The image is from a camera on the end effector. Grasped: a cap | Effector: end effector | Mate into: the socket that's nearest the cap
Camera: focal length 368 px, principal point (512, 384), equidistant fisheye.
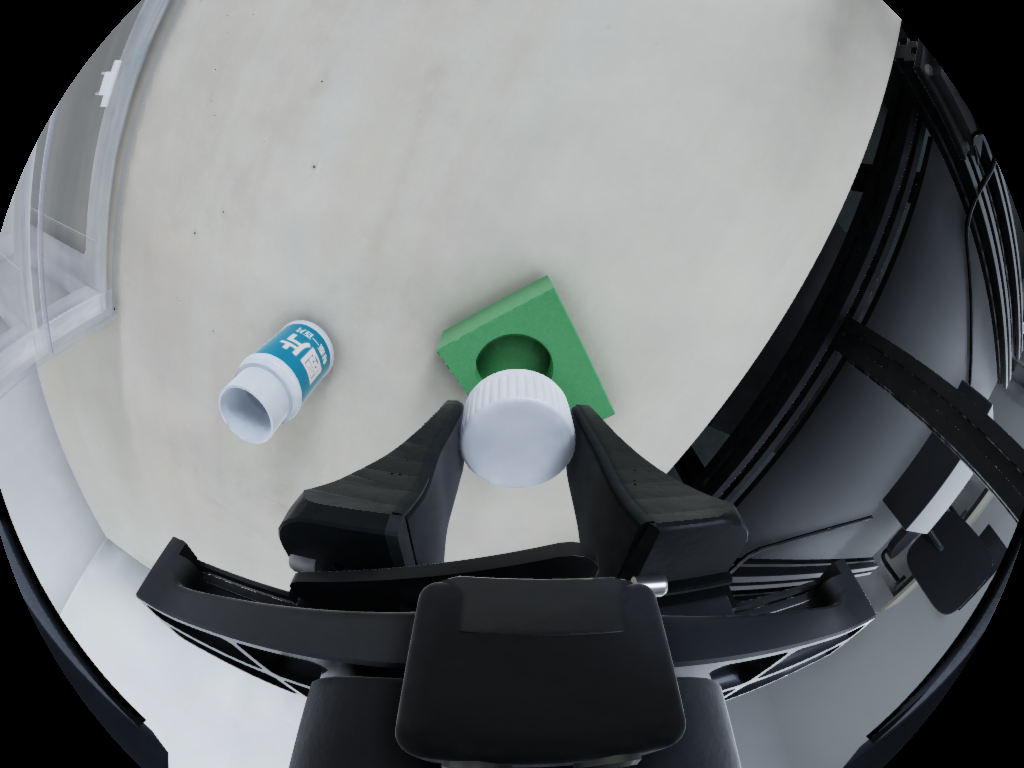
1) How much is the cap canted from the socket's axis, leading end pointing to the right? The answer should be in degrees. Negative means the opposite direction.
1.1
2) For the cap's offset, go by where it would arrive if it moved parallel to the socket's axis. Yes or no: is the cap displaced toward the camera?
Yes
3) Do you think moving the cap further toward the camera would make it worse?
Yes
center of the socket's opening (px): (514, 370)
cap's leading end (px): (516, 415)
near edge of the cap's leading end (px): (512, 368)
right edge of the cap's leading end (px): (568, 410)
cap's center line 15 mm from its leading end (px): (517, 442)
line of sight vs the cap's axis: 33.5 deg
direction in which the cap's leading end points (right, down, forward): [-0.02, -0.48, 0.88]
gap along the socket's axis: 52 mm
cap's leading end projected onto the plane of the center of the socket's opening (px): (510, 350)
